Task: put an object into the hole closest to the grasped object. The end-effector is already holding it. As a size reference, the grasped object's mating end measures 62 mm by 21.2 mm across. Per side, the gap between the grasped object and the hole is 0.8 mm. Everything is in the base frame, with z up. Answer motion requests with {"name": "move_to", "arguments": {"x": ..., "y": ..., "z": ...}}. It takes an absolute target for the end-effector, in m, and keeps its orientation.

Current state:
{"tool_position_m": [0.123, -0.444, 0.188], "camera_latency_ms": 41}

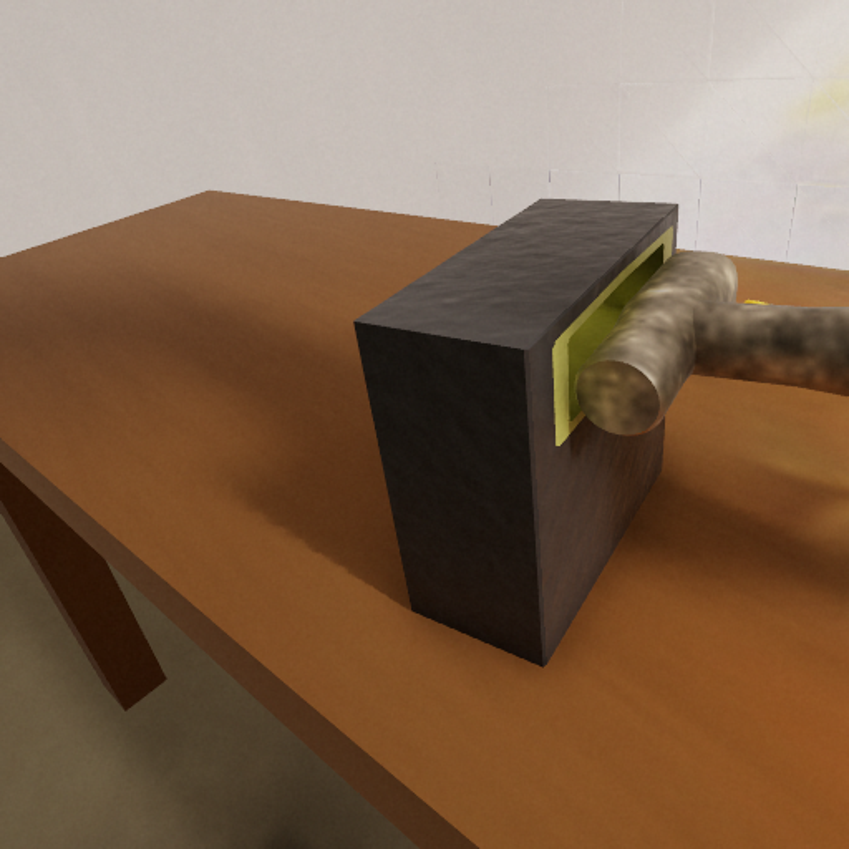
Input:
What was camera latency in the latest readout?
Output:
41 ms
